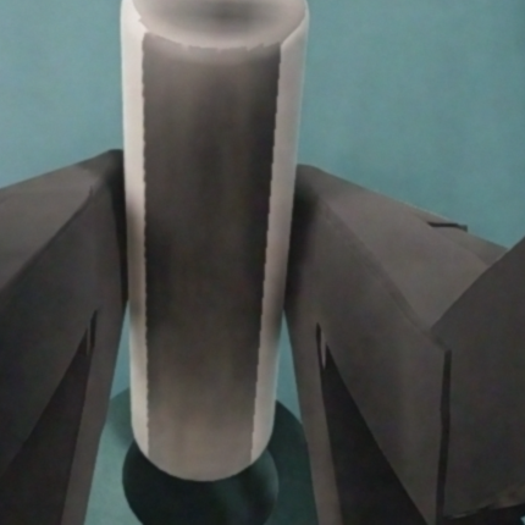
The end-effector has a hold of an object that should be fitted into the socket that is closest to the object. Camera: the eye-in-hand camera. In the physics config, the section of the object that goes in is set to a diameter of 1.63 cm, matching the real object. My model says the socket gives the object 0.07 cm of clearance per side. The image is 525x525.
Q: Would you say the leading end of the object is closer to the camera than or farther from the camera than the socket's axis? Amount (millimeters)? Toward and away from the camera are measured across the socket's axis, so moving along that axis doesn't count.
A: 4.4 mm farther
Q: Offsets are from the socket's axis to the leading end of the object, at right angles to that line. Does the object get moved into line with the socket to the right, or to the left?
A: right
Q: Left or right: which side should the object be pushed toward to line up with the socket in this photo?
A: right
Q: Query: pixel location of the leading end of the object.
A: (202, 426)
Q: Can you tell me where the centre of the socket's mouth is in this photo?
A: (200, 476)
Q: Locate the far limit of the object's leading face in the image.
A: (214, 371)
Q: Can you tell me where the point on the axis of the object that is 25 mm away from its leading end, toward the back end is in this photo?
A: (209, 273)
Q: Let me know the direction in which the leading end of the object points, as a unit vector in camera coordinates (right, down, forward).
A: [-0.06, 0.82, 0.58]
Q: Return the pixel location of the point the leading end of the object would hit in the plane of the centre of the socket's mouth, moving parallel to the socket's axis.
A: (199, 442)
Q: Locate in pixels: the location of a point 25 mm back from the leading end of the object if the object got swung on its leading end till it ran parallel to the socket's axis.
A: (234, 277)
